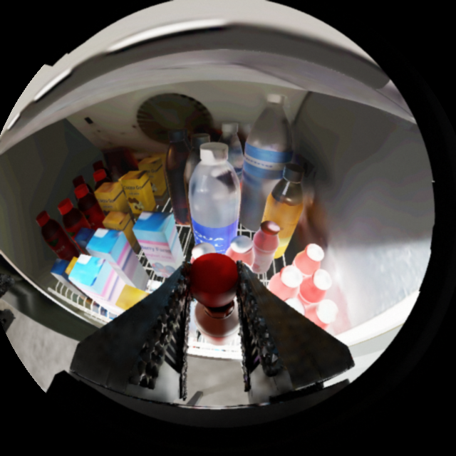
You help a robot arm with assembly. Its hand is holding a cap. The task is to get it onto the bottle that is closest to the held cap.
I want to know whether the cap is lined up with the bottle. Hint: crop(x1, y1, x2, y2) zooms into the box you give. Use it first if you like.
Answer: crop(160, 240, 260, 340)
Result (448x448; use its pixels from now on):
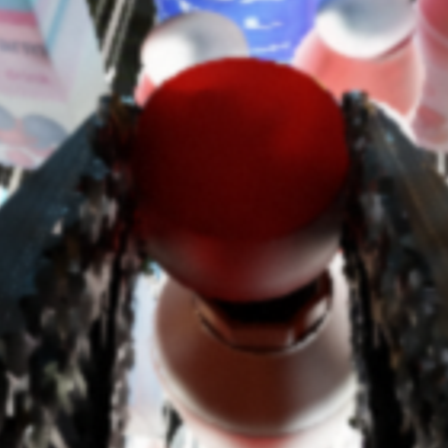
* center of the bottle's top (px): (260, 265)
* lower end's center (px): (243, 201)
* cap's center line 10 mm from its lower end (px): (241, 164)
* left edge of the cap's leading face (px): (133, 203)
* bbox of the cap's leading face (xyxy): [135, 114, 352, 301]
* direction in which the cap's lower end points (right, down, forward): [-0.04, 0.75, 0.66]
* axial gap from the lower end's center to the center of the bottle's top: 26.1 mm
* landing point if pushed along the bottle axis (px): (247, 266)
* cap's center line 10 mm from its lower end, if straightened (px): (240, 168)
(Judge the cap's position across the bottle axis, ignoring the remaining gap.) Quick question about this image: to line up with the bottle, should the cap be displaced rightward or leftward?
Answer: It should be displaced rightward.
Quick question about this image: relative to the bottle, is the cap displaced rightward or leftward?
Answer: It's displaced leftward.
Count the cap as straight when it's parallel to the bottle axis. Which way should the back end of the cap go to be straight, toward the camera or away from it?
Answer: Toward the camera, by 4°.
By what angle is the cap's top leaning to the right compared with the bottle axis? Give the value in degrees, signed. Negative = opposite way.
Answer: 1
